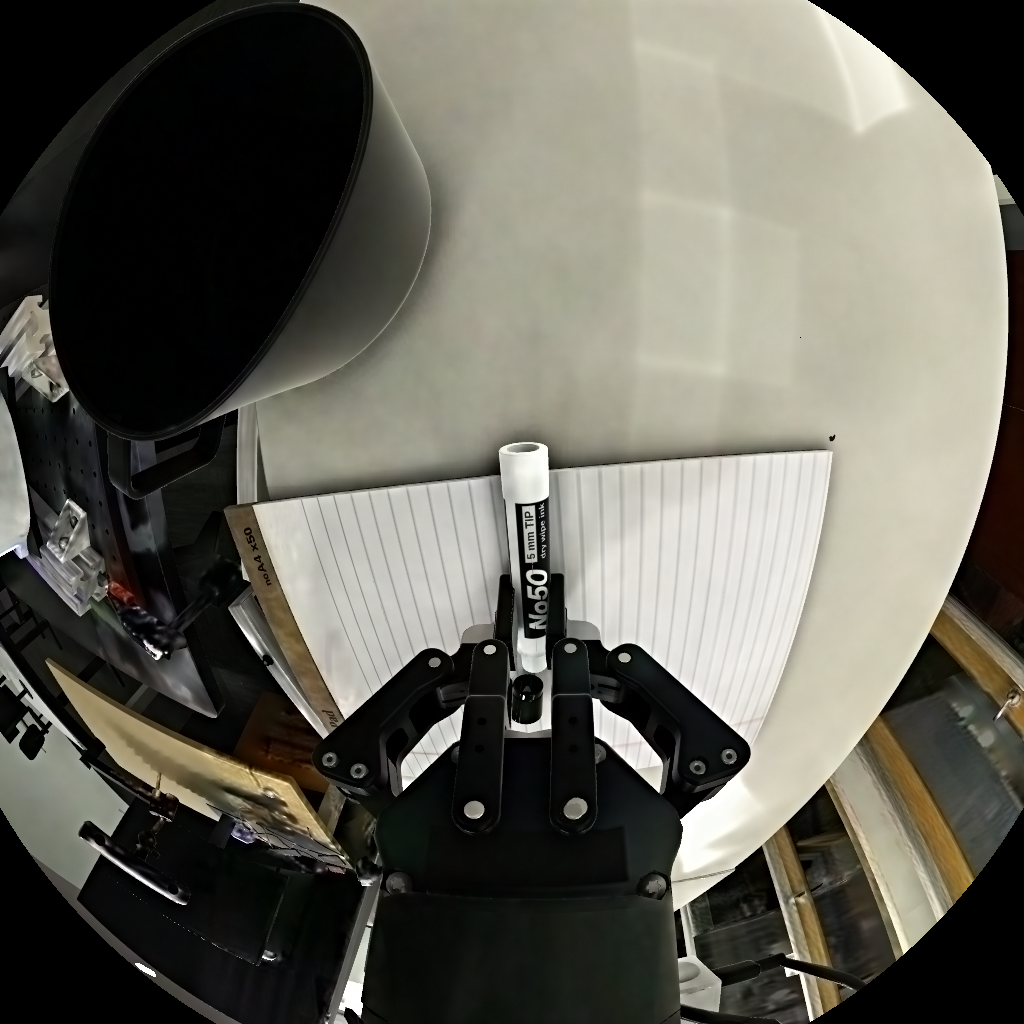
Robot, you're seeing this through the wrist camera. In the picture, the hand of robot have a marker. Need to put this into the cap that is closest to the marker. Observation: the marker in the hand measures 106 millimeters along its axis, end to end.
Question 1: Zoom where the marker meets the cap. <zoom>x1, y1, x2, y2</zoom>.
<zoom>460, 600, 590, 730</zoom>
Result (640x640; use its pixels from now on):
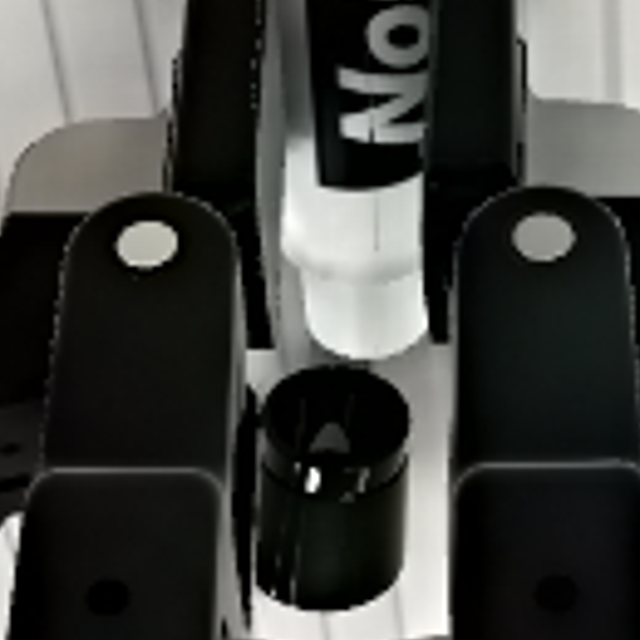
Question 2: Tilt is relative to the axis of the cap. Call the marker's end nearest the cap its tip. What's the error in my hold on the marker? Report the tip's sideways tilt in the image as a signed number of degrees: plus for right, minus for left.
6°
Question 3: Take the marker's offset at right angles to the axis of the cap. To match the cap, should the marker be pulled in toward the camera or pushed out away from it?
Pulled in
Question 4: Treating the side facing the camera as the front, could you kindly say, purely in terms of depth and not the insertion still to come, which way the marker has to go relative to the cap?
Toward the front
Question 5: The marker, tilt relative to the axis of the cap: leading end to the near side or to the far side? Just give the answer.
Far side
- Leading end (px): (368, 315)
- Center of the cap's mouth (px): (335, 414)
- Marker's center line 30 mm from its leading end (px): (356, 83)
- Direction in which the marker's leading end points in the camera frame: [0.07, 0.91, 0.41]
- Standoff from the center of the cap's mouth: 12.9 mm
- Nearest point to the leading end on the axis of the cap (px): (343, 326)
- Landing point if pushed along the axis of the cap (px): (359, 403)
